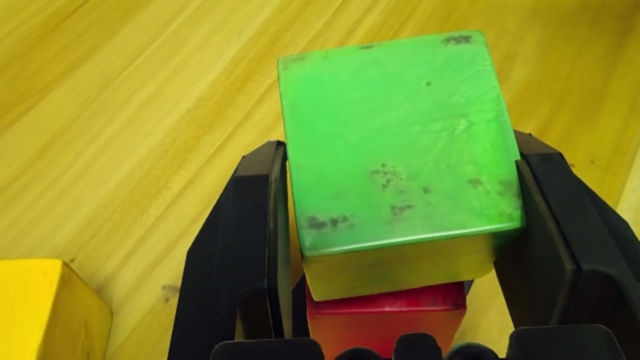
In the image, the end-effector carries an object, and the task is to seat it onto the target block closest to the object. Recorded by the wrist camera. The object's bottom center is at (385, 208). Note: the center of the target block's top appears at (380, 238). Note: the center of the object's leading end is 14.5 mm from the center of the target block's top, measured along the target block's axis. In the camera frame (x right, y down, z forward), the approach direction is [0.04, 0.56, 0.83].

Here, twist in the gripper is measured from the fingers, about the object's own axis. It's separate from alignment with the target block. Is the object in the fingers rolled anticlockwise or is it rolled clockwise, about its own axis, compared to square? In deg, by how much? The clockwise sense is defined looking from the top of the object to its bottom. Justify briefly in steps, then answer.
Across its bottom, its midline runs from (303, 219) to (466, 196)
Square in the fingers, that would run from (302, 211) to (468, 205)
So it's rolled about 6° anticlockwise
Final answer: 6° anticlockwise

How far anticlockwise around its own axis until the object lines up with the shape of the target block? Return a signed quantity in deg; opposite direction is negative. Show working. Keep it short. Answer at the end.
Across its bottom, its midline runs from (303, 219) to (466, 196)
Matched to the target block, that would run from (302, 211) to (468, 204)
So it's rolled about 6° anticlockwise
Final answer: -6

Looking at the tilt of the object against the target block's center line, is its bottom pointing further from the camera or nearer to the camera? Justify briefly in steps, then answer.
If it were straight, the object would be seen about 31° from end-on
It's seen about 20° from end-on
Its top leans 31 - 20 = 11° nearer to the camera, so its bottom points further from the camera
Final answer: Further

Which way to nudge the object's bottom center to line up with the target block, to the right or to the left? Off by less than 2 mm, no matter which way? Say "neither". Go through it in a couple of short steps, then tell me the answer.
Bottom at (385, 208), target block at (380, 238)
Gap along the axis ≈ 14.5 mm
Pushed straight on, it lands at (382, 237)
Its miss has a component of 1.3 px to the right
Scale that way ≈ 3.89 px/mm
Offset = 1.3 / 3.89 = 0.3 mm
Final answer: neither

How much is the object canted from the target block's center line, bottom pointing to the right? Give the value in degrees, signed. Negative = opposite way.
-2

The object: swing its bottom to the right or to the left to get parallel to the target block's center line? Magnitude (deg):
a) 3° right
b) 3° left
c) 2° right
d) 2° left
c

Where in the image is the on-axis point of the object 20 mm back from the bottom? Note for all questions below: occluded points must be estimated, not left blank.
(391, 174)

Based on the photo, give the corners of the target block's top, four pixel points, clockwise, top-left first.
(304, 178), (445, 172), (469, 308), (305, 314)

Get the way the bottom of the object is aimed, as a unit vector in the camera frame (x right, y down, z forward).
[0.04, 0.39, 0.92]

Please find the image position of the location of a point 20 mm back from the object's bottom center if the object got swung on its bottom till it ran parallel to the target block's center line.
(390, 158)

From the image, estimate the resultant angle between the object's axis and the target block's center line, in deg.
11

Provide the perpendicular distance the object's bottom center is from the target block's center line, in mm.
0.5
